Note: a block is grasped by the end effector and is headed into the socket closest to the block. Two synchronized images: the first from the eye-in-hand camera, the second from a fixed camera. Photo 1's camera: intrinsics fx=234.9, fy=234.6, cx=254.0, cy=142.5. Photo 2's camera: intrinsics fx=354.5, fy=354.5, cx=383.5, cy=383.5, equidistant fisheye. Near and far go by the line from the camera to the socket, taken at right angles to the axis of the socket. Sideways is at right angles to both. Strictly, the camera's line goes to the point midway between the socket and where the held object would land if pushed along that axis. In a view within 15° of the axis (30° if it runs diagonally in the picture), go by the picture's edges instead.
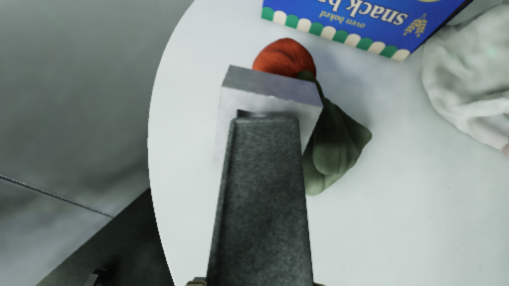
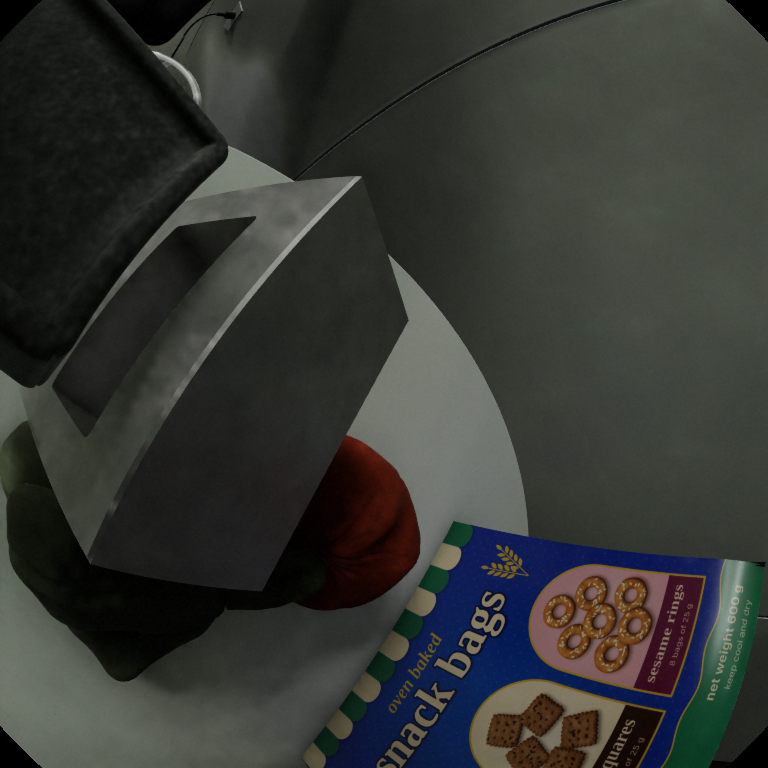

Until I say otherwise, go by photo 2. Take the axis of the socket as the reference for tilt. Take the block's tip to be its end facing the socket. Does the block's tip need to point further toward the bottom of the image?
Yes
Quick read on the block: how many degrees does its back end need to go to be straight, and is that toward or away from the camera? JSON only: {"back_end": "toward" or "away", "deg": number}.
{"back_end": "toward", "deg": 12.4}
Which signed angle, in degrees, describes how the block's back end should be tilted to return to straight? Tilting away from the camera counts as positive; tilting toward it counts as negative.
-12.4°
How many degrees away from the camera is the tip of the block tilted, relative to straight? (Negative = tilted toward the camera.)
-12.4°
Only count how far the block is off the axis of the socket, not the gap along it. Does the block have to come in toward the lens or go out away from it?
out
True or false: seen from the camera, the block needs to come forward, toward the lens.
False
